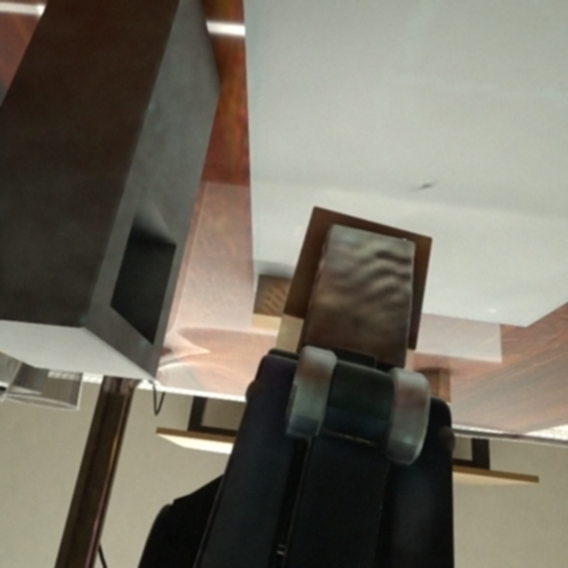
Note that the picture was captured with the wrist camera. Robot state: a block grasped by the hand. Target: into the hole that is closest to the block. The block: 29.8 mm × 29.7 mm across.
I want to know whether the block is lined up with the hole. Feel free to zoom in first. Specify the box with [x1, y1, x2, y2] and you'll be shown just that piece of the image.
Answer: [0, 130, 340, 470]
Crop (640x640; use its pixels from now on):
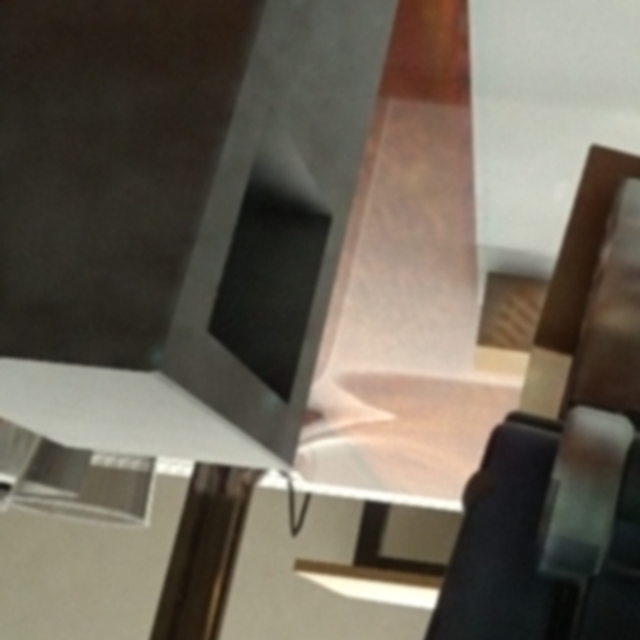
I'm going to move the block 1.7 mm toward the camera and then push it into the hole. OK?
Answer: No. Swing the block's tail end 10° up in the image and 3° toward the camera, pivoting on its leading end. Roll it 4° counterclockwise, as seen from its tail end. Then make that move, and slide it straight in.
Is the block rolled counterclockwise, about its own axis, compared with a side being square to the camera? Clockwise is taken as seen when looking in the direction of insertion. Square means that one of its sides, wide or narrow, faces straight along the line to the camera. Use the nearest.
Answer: no
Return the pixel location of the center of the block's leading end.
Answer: (551, 289)
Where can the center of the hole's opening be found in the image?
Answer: (279, 263)
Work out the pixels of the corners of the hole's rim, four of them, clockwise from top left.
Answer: (270, 100), (333, 215), (288, 406), (206, 330)
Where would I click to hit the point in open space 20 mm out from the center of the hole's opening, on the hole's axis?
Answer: (420, 276)
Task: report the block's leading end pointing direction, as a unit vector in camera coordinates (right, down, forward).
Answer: [-0.96, -0.27, 0.04]
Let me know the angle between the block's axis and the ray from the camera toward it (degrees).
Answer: 89°
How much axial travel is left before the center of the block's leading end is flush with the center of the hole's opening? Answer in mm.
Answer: 37.9 mm
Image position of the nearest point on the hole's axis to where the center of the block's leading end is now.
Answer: (550, 287)
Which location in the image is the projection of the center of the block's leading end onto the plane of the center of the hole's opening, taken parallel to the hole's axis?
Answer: (284, 265)
